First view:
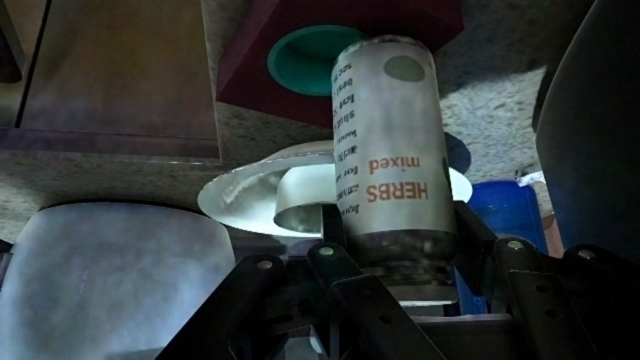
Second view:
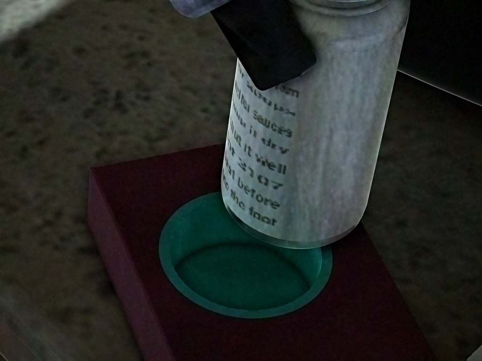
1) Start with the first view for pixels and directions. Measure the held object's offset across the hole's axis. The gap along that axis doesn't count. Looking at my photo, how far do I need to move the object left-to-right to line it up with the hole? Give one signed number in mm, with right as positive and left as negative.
-25.8 mm
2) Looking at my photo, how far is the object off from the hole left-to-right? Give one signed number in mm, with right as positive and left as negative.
+25.8 mm
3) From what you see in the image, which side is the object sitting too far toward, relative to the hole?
The right
